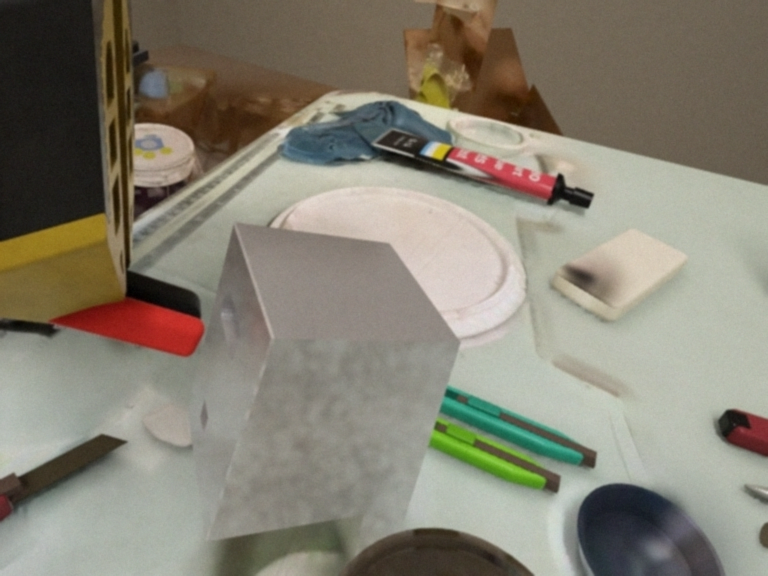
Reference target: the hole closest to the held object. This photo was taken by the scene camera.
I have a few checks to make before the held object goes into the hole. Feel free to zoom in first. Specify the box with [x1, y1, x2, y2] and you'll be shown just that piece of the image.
[80, 240, 270, 430]
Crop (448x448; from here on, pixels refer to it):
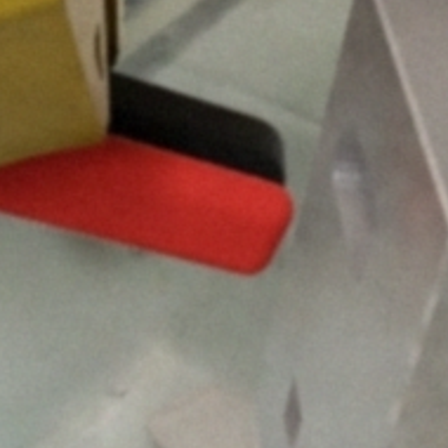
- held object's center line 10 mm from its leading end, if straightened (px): (179, 197)
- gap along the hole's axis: 8 mm
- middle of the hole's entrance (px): (353, 193)
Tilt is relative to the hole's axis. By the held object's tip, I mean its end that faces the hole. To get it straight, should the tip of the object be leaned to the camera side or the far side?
Lean it 2.2° to the camera side.
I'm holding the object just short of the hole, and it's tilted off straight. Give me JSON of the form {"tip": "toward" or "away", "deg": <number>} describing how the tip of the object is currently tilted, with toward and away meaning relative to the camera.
{"tip": "away", "deg": 2.2}
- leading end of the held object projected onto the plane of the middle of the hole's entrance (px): (358, 203)
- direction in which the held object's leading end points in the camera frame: [0.80, 0.32, 0.50]
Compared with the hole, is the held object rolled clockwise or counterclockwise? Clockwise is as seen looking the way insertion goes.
counterclockwise
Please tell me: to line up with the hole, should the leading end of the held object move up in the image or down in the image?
up
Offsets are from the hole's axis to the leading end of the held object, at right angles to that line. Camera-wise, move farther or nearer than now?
Farther
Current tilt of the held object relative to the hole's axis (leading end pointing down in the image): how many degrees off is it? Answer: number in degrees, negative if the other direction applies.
14.7
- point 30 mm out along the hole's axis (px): (49, 182)
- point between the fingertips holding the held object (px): (44, 129)
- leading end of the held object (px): (280, 201)
